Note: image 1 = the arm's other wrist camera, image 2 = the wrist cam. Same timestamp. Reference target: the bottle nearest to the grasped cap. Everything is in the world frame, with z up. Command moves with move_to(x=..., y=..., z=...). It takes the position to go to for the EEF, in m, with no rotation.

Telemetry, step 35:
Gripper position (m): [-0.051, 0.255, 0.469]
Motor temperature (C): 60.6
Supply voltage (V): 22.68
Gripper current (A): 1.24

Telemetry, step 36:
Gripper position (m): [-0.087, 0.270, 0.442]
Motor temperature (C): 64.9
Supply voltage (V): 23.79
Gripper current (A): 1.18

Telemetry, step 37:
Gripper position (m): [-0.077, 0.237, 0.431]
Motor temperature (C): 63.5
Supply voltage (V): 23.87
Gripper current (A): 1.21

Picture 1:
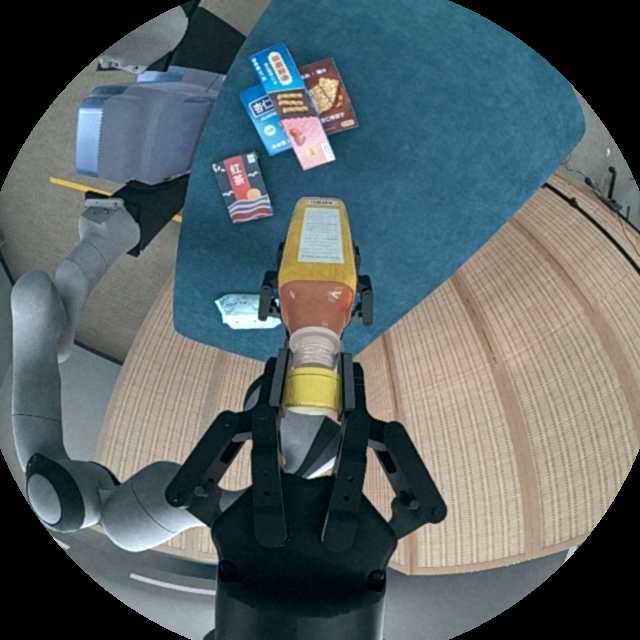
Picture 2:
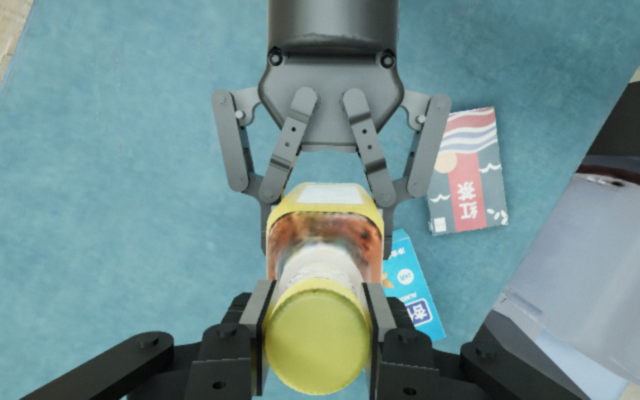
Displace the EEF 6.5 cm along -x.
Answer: move_to(x=-0.142, y=0.237, z=0.431)
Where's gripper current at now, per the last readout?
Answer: 1.21 A
